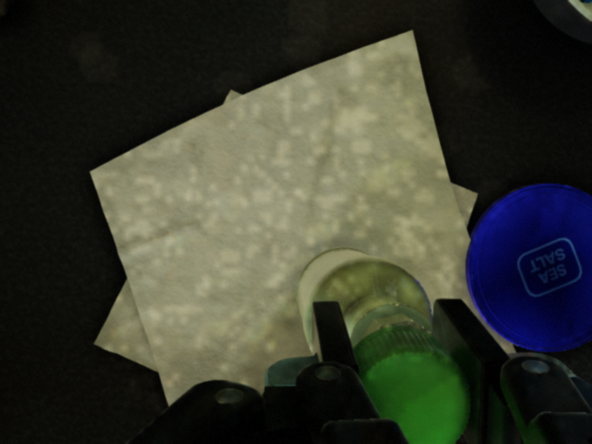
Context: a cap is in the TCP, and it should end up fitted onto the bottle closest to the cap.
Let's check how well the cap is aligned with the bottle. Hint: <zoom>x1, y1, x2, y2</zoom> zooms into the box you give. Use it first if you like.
<zoom>280, 234, 490, 444</zoom>
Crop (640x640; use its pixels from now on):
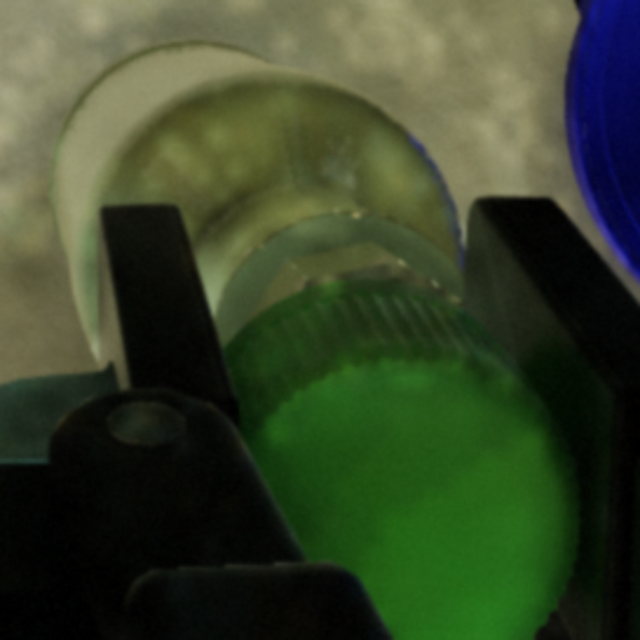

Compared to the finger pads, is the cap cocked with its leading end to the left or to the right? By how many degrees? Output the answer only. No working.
right, 1°

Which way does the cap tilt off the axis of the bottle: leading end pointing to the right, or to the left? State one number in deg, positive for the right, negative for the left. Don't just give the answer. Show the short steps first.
Leading end at x=358, y=443
10 mm back along its center line: x=385, y=497
If it were straight, that would be at x=386, y=476
The difference has a component of 0.6 px to the left
At about 13.89 px/mm, that's 0.6 / 13.89 = 0.0 mm
Its back end leans asin(0.0 / 10) = 0° that way
Answer: 0

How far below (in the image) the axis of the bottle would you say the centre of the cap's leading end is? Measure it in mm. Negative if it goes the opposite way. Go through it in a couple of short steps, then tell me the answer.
Leading end at x=358, y=443, bottle at x=375, y=381
Gap along the axis ≈ 23.8 mm
Pushed straight on, it lands at x=305, y=379
Its miss has a component of 2.9 px toward the top of the picture
Scale that way ≈ 11.42 px/mm
Offset = 2.9 / 11.42 = 0.3 mm
Answer: -0.3

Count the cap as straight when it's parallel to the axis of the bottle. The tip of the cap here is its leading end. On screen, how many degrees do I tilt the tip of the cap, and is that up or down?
9°, down

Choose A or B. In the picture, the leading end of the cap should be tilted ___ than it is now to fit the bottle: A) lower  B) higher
A
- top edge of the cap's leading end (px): x=364, y=277
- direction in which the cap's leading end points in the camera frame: [-0.04, -0.15, 0.99]
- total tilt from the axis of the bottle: 9°
